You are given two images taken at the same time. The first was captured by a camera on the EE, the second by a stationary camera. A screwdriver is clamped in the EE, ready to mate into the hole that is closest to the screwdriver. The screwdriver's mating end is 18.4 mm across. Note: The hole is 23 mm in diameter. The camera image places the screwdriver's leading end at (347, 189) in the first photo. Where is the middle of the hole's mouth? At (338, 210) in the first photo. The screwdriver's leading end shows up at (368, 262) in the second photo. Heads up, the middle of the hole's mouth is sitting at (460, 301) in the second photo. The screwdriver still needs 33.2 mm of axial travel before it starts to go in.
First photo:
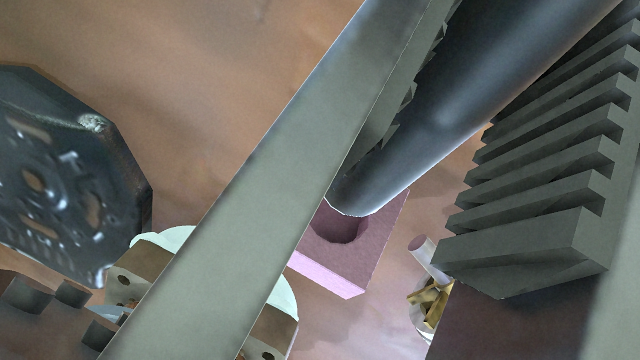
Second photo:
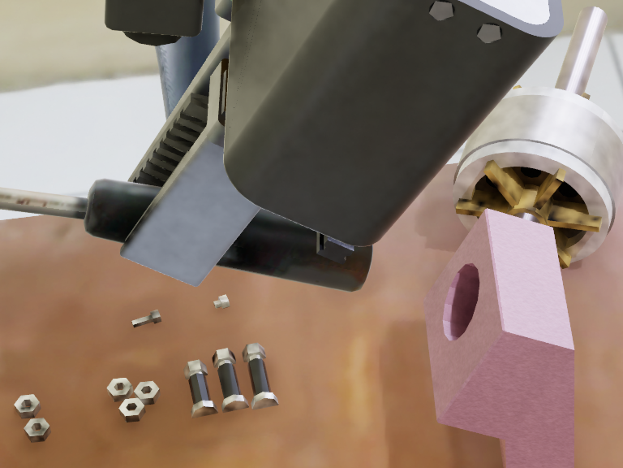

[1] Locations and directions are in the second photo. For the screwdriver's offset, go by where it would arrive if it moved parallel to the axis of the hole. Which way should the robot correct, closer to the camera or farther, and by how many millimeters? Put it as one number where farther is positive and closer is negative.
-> +8.2 mm
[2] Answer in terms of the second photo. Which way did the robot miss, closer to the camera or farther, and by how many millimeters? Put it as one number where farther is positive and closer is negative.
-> -8.2 mm
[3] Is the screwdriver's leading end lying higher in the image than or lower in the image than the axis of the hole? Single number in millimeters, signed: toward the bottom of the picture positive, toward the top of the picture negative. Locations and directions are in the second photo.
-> -3.7
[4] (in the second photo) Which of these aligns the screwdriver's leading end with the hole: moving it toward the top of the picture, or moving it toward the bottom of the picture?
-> Down
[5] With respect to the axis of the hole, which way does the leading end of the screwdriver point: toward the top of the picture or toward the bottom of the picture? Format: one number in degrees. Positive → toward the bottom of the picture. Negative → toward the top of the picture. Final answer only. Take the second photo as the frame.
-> -4.7
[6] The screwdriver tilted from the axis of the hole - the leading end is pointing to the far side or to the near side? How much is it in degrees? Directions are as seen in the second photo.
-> 8.9 degrees to the near side
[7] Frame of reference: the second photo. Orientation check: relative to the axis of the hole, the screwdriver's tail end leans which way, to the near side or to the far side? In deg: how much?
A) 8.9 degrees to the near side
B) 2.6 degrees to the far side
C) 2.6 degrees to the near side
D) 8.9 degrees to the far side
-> D
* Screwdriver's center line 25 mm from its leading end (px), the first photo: (396, 133)
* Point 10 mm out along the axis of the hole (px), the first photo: (346, 200)
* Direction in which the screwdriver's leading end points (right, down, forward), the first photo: [-0.34, 0.47, 0.81]
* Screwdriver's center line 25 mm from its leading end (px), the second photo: (280, 246)
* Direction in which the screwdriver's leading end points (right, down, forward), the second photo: [0.97, 0.18, 0.17]
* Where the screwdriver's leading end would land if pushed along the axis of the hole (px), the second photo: (475, 292)
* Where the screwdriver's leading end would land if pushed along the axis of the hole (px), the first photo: (318, 225)
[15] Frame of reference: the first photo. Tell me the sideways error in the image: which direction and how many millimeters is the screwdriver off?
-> Left, 6.9 mm
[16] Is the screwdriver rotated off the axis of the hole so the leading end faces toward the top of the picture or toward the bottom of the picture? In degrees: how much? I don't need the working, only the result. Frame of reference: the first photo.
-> 6.8 degrees down
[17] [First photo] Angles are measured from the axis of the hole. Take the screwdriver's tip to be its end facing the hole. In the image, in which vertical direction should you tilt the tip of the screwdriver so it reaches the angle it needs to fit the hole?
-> Up
